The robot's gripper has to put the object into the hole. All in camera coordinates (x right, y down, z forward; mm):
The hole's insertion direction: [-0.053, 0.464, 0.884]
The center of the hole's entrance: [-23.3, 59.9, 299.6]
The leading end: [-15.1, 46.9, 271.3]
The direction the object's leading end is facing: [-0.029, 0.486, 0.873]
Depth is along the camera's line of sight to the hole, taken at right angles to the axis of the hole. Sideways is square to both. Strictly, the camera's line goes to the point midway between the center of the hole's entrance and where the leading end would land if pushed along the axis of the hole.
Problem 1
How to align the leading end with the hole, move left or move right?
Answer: left
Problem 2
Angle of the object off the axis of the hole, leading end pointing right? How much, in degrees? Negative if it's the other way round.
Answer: 1
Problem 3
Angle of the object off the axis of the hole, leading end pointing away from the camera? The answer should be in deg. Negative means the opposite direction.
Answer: -1
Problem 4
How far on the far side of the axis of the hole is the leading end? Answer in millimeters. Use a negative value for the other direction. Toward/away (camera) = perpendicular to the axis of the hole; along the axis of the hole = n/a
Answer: -2.0
